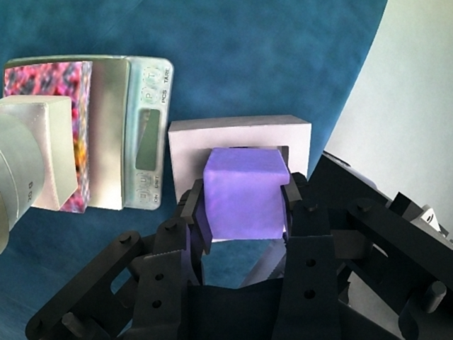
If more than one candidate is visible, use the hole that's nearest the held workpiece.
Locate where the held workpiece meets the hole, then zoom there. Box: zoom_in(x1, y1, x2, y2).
zoom_in(150, 90, 310, 250)
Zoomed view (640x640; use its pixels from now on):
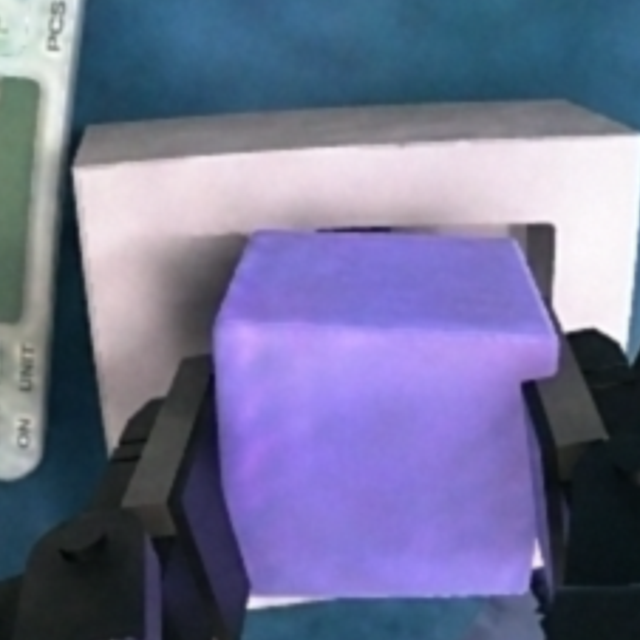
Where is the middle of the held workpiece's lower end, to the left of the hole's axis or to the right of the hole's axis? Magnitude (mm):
Left, 9.6 mm
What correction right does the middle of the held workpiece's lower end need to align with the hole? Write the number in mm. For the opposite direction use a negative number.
9.6
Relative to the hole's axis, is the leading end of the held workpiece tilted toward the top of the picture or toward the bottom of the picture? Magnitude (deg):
Up, 1°
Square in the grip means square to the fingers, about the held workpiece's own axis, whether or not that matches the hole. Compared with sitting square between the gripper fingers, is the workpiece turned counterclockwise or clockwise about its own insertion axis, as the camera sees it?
Clockwise
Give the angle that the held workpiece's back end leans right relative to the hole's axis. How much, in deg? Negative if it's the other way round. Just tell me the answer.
-13
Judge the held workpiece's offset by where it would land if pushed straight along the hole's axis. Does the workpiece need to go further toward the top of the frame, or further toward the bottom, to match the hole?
Further toward the bottom
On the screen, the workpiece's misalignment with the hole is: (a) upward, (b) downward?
(a) upward
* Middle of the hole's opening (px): [435, 337]
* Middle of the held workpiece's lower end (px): [383, 345]
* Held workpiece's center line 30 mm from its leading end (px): [385, 454]
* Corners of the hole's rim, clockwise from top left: [306, 230], [559, 213], [542, 428], [313, 456]
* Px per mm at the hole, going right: 6.2
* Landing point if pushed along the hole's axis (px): [374, 329]
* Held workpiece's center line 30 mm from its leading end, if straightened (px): [443, 449]
